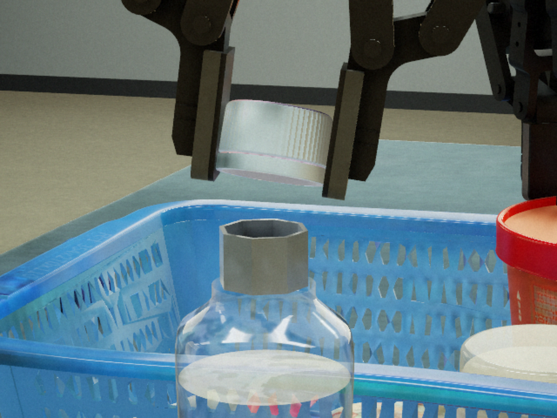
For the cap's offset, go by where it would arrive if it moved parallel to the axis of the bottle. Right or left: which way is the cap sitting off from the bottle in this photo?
right
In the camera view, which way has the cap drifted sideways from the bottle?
To the right
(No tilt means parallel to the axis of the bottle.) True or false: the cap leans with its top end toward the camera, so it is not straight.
False
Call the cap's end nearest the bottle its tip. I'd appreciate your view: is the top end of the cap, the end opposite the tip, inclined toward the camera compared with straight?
No
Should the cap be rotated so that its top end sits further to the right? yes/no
no
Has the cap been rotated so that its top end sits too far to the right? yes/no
yes
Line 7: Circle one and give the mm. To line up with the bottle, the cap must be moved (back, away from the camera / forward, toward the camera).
Back, away from the camera, 6 mm
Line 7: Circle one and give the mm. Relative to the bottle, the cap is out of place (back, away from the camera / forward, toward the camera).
Forward, toward the camera, 6 mm
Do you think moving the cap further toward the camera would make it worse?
Yes
